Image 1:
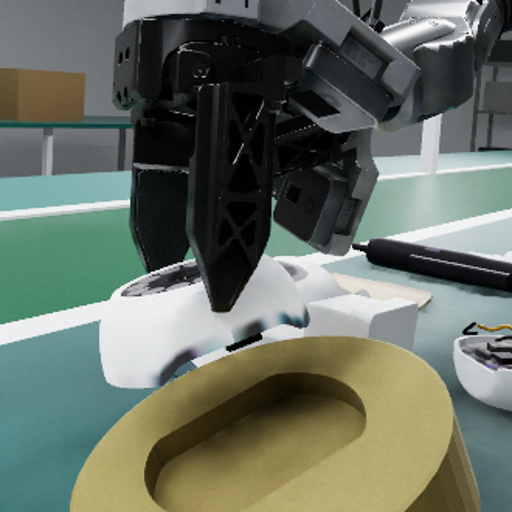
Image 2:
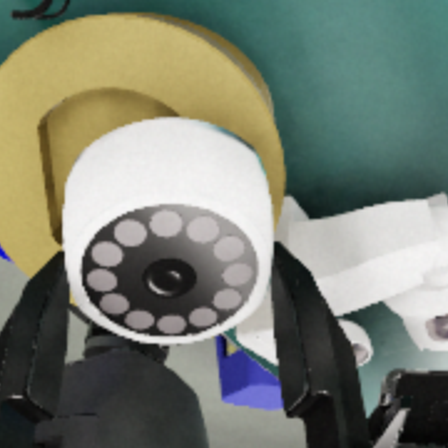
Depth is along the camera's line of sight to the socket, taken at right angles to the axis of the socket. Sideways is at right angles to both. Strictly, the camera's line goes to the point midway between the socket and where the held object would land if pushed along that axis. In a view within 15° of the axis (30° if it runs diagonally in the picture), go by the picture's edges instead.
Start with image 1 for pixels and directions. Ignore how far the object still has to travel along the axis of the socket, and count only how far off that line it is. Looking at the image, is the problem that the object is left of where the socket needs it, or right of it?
It's left of it.
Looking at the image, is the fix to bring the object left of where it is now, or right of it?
The fix is to bring it right.
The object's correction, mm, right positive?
3 mm
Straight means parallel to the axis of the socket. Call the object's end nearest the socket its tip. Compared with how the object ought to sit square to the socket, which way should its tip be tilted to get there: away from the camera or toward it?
Away from the camera
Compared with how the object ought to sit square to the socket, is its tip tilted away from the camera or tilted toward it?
Toward it
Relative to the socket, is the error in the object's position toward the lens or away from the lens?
Away from the lens
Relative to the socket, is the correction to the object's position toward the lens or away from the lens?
Toward the lens
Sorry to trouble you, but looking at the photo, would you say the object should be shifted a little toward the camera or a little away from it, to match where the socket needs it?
toward
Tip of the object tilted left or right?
Left
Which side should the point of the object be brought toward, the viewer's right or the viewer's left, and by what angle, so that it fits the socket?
The viewer's right, 4°
